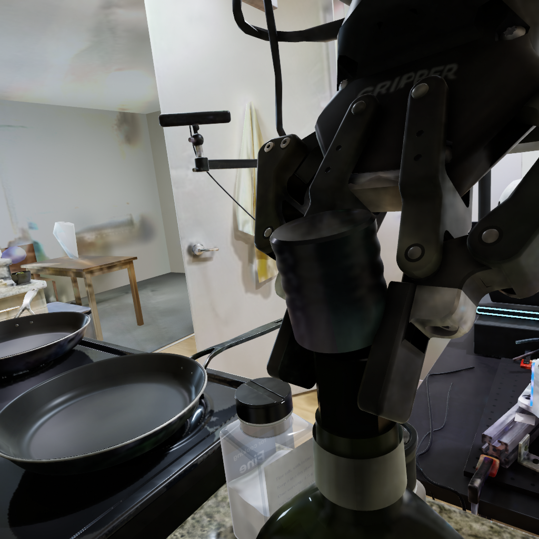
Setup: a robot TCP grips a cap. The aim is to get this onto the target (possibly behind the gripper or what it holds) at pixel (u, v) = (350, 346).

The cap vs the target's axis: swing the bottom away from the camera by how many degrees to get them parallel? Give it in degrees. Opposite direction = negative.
-9
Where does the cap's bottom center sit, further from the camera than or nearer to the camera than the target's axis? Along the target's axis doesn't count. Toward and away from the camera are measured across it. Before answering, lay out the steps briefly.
Bottom at (341, 325), target at (350, 346)
Gap along the axis ≈ 8.7 mm
Pushed straight on, it lands at (343, 351)
Its miss has a component of 5.0 px nearer to the camera
Scale that way ≈ 1.23 px/mm
Offset = 5.0 / 1.23 = 4.1 mm
Answer: nearer
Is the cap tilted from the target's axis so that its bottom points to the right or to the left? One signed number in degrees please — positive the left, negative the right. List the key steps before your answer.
Bottom at (341, 325)
30 mm back along its center line: (323, 236)
If it were straight, that would be at (334, 231)
The difference has a component of 11.1 px to the left
At about 3.4 px/mm, that's 11.1 / 3.4 = 3.3 mm
Its top leans asin(3.3 / 30) = 6° that way, so its bottom points to the right
Answer: -6
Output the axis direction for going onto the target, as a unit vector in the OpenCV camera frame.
[0.11, 0.98, 0.20]
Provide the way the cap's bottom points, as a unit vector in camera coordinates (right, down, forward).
[0.24, 0.92, 0.32]
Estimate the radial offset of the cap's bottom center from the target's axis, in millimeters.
4.6 mm
